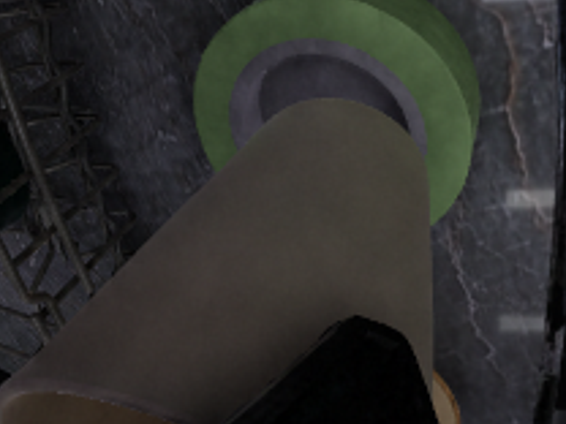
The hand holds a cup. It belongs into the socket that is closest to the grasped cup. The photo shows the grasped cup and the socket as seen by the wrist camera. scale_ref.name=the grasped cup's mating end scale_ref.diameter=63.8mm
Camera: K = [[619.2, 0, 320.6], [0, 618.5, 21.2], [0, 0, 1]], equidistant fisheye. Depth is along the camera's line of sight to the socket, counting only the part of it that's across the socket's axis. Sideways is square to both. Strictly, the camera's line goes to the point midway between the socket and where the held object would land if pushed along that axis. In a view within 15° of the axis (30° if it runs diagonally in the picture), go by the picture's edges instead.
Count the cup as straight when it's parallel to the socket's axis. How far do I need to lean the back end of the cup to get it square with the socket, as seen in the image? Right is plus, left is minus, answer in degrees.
-4.2°

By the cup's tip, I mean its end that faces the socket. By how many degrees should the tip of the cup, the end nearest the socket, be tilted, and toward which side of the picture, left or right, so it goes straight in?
4.2° to the right

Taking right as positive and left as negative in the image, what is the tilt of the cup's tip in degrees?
-4.2°

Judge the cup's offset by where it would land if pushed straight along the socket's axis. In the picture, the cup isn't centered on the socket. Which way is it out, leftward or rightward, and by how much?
Rightward, 11.8 mm

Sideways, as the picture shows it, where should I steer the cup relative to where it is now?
Further left

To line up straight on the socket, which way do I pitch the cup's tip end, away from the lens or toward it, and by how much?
Toward the lens, 2.3°
